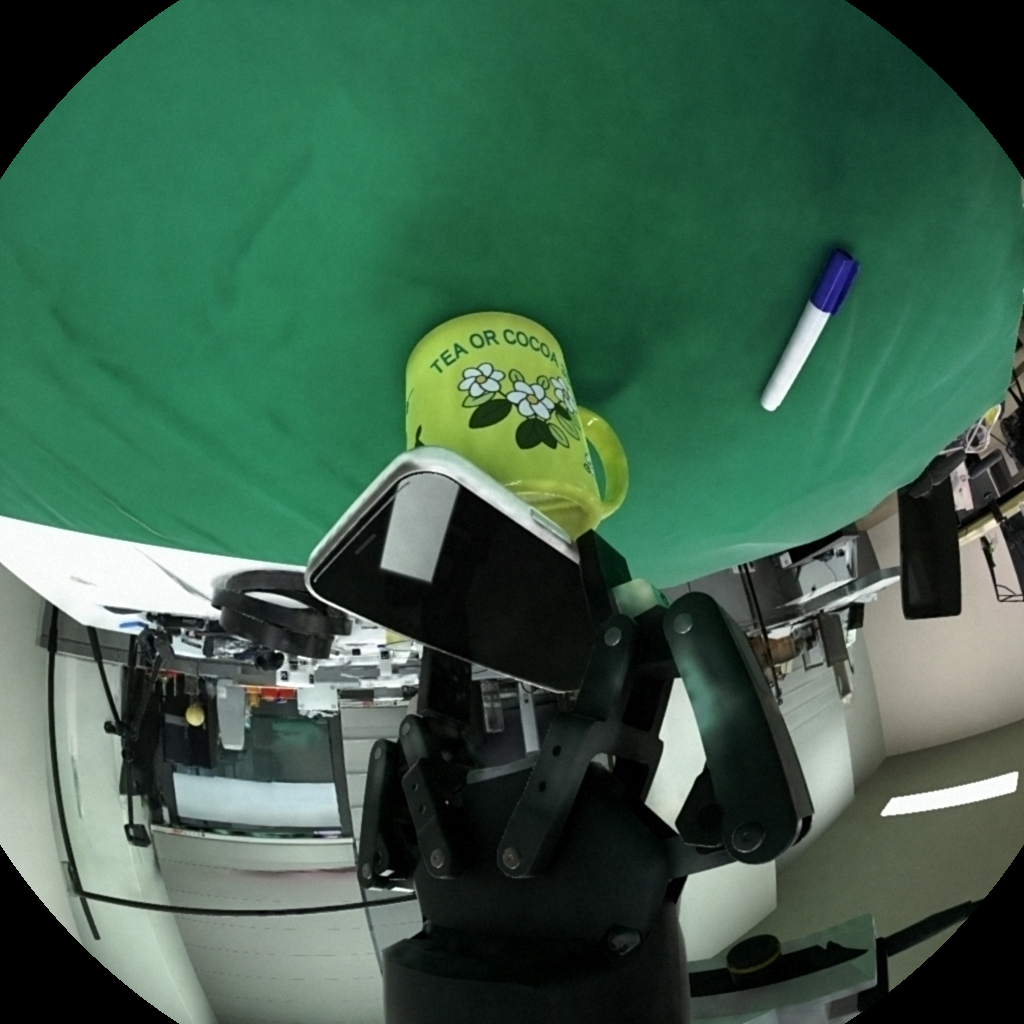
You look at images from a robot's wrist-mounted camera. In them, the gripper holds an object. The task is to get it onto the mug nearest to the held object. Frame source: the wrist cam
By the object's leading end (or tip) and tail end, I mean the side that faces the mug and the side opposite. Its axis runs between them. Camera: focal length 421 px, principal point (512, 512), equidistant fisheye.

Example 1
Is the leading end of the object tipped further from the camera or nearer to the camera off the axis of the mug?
further
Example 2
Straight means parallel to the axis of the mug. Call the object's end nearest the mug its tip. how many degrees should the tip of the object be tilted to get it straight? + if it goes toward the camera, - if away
+20.2°
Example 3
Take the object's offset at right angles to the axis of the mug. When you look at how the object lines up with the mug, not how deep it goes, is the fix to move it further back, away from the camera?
Yes
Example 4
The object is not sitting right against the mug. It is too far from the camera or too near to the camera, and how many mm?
Too near to the camera, by 14 mm.
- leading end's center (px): (503, 590)
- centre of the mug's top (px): (507, 534)
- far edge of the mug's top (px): (510, 566)
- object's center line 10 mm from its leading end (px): (505, 613)
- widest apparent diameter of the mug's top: 195 px
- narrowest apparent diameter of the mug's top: 80 px
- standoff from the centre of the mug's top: 0.028 m
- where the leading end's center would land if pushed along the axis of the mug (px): (494, 521)
